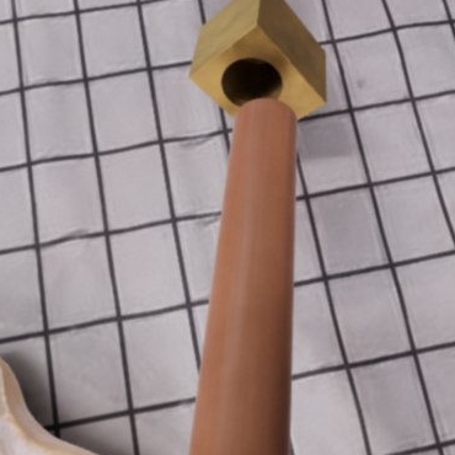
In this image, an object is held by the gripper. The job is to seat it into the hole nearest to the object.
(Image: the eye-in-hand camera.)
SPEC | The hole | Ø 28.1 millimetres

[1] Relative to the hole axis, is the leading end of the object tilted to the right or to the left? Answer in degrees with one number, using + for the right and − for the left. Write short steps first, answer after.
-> Leading end at (265, 122)
50 mm back along its center line: (257, 222)
If it were straight, that would be at (256, 222)
The difference has a component of 1.1 px to the right
At about 2.91 px/mm, that's 1.1 / 2.91 = 0.4 mm
Its rear end leans asin(0.4 / 50) = 0° that way
So: 0
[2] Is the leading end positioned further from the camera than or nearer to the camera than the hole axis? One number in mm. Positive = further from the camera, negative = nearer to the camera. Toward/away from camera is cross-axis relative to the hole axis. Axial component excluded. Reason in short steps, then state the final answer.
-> Leading end at (265, 122), hole at (251, 85)
Gap along the axis ≈ 32.2 mm
Pushed straight in, it lands at (270, 73)
Its miss has a component of 13.9 px nearer to the camera
Scale that way ≈ 1.88 px/mm
Offset = 13.9 / 1.88 = 7.4 mm
So: -7.4
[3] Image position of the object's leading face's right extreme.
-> (297, 126)
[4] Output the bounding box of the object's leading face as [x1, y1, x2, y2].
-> [233, 96, 297, 146]
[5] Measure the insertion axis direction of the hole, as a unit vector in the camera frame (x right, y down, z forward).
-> [0.08, -0.83, 0.56]
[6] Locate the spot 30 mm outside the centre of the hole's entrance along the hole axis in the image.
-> (246, 130)
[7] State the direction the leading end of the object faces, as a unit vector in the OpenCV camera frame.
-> [0.07, -0.83, 0.56]
